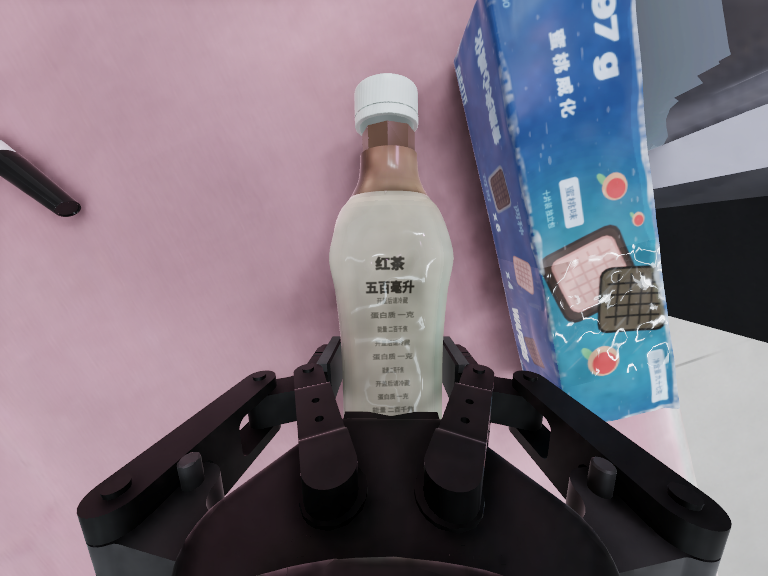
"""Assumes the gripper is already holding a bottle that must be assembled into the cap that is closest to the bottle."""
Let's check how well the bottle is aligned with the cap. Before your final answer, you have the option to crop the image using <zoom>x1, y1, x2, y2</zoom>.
<zoom>260, 80, 480, 300</zoom>
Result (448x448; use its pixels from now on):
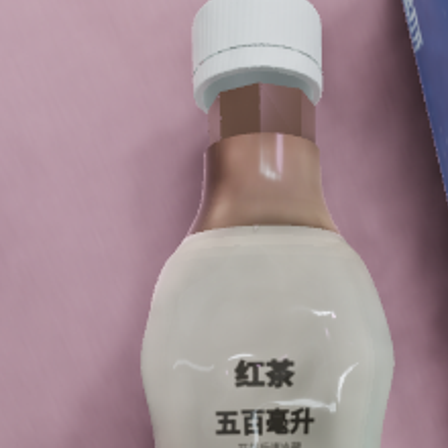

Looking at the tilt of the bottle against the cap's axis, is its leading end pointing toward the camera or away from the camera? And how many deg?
0.9° away

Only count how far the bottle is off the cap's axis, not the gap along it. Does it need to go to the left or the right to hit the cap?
left

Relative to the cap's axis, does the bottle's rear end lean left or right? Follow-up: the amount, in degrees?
0.4° left

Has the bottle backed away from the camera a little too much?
No

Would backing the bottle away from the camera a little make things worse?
No
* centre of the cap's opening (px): (257, 98)
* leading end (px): (261, 108)
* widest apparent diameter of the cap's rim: 112 px
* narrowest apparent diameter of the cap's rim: 50 px
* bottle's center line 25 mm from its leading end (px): (262, 217)
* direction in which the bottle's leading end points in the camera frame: [-0.01, -0.99, -0.16]
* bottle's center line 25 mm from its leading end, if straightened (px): (263, 217)
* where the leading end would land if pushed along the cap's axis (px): (261, 94)
